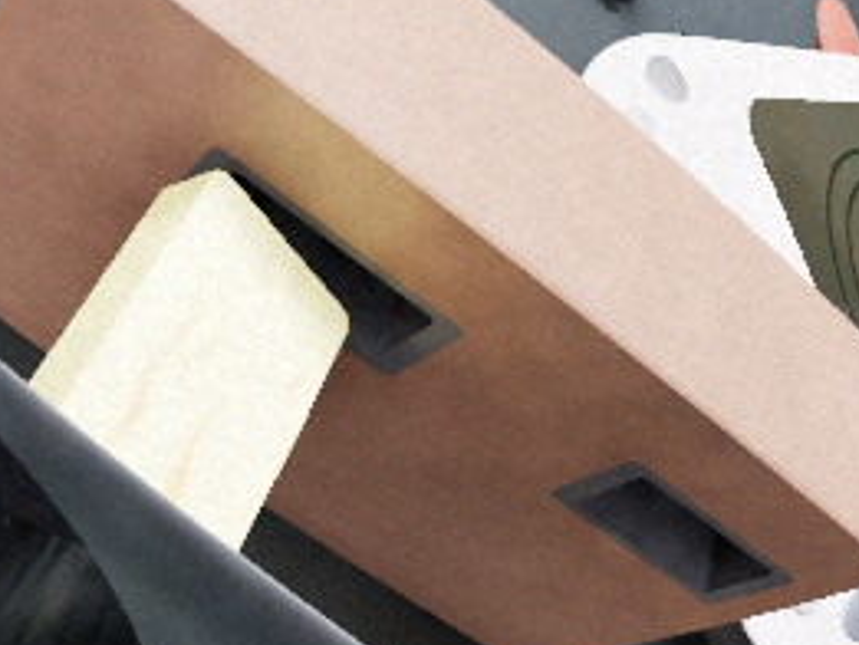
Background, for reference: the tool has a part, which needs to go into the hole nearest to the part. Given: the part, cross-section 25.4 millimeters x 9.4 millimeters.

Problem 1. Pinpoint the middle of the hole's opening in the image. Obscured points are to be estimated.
(308,270)

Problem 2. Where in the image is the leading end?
(261,251)

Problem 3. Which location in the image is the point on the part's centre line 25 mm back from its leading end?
(160,426)

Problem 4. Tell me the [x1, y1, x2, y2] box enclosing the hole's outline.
[184, 169, 437, 359]

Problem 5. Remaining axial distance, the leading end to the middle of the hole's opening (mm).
2.9 mm

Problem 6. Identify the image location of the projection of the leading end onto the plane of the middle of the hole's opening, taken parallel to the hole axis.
(272,233)

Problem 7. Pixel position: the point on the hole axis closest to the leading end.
(299,289)

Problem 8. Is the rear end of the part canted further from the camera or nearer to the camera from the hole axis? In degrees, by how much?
0°

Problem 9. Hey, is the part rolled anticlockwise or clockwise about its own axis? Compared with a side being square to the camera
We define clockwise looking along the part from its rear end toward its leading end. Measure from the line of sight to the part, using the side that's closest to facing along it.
Clockwise

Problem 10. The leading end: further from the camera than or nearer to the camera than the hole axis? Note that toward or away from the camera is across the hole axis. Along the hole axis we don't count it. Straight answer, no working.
Nearer

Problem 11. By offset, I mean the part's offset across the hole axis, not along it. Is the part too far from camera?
No

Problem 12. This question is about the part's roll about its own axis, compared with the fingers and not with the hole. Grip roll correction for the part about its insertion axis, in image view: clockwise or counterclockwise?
counterclockwise

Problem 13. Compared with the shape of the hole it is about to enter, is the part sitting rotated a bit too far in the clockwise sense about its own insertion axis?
Yes

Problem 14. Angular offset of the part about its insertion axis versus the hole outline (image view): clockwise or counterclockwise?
clockwise
